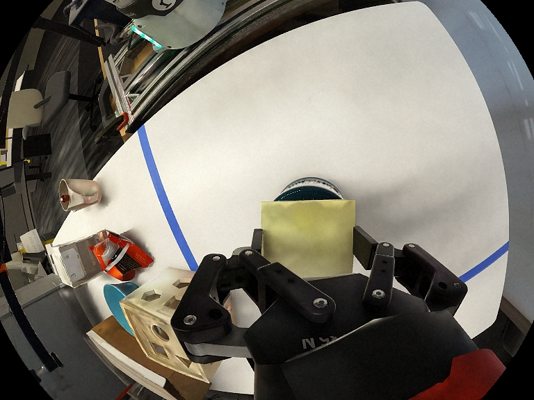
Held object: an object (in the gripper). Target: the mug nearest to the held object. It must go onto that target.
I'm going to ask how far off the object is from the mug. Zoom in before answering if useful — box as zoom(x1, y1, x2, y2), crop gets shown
zoom(200, 120, 380, 300)
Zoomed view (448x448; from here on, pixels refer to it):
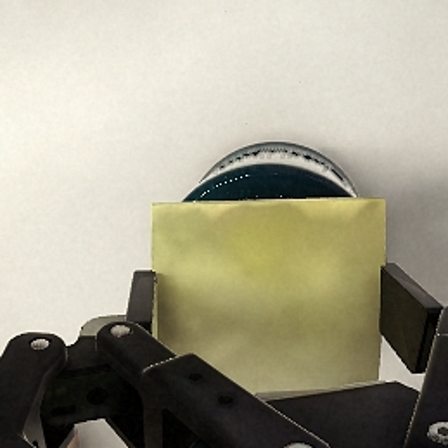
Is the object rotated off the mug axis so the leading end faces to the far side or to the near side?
far side
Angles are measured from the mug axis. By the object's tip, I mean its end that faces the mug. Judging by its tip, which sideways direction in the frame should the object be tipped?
Right
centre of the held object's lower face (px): [264, 314]
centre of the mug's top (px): [268, 287]
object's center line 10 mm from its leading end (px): [269, 320]
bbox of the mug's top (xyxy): [153, 169, 383, 388]
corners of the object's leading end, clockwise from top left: [150, 198], [372, 197], [362, 413], [151, 422]
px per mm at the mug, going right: 2.5
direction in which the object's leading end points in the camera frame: [0.03, 0.02, 1.00]
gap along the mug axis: 28.6 mm
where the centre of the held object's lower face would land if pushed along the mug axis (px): [268, 286]
